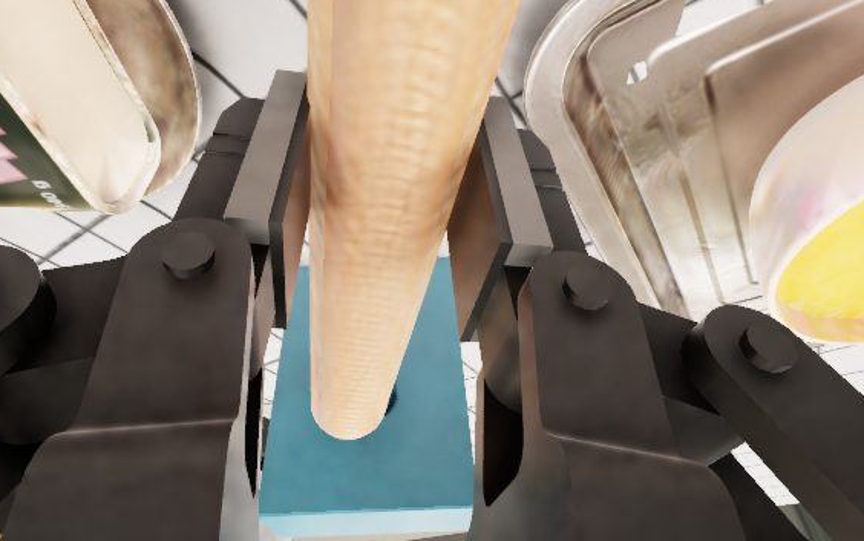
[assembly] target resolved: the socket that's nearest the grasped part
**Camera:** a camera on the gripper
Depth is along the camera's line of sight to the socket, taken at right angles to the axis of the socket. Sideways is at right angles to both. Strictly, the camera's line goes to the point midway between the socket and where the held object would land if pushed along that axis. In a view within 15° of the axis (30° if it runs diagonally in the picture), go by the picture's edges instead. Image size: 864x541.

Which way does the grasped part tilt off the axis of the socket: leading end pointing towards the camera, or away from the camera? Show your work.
Leading end at (348, 404)
50 mm back along its center line: (360, 336)
If it were straight, that would be at (320, 331)
The difference has a component of 16.6 px towards the camera
At about 3.19 px/mm, that's 16.6 / 3.19 = 5.2 mm
Its rear end leans asin(5.2 / 50) = 6° that way, so its leading end points away from the camera
Final answer: Away

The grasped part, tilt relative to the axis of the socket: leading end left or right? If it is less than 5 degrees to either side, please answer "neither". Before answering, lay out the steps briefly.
Leading end at (348, 404)
50 mm back along its center line: (360, 336)
If it were straight, that would be at (320, 331)
The difference has a component of 36.2 px right
At about 3.77 px/mm, that's 36.2 / 3.77 = 9.6 mm
Its rear end leans asin(9.6 / 50) = 11° that way, so its leading end points left
Final answer: Left

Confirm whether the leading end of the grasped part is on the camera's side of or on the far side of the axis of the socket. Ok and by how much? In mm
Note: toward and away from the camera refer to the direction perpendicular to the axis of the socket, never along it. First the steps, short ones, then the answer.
Leading end at (348, 404), socket at (364, 391)
Gap along the axis ≈ 25.7 mm
Pushed straight in, it lands at (359, 431)
Its miss has a component of 34.1 px towards the camera
Scale that way ≈ 2.44 px/mm
Offset = 34.1 / 2.44 = 14.0 mm
Final answer: Camera's side, 14.0 mm

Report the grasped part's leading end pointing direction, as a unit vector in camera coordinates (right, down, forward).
[-0.14, 0.63, 0.77]

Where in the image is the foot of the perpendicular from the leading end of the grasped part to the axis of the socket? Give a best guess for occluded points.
(355, 362)
